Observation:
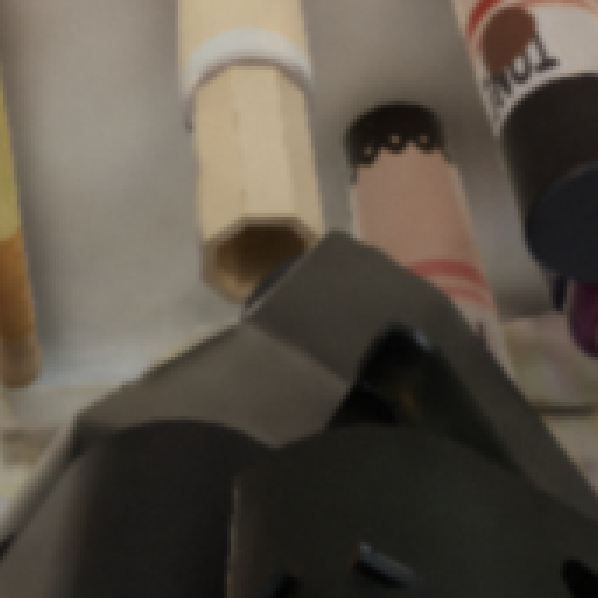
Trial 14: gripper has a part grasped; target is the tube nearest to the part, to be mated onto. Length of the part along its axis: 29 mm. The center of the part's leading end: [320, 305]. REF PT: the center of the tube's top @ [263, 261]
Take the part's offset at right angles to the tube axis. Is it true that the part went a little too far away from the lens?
Yes
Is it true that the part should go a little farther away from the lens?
No
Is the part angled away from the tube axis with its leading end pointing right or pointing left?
left
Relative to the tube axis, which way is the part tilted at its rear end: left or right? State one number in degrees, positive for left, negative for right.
-12
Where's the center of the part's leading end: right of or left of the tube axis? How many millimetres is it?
right, 5.6 mm
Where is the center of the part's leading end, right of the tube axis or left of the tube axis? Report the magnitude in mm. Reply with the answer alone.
right, 5.6 mm
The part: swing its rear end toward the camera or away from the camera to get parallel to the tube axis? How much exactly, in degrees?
away, 1°
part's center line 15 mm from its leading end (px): [368, 414]
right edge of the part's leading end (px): [401, 280]
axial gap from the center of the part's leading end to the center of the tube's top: 4.6 mm
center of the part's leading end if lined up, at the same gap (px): [266, 293]
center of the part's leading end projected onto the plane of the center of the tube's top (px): [316, 273]
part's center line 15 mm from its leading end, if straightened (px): [336, 423]
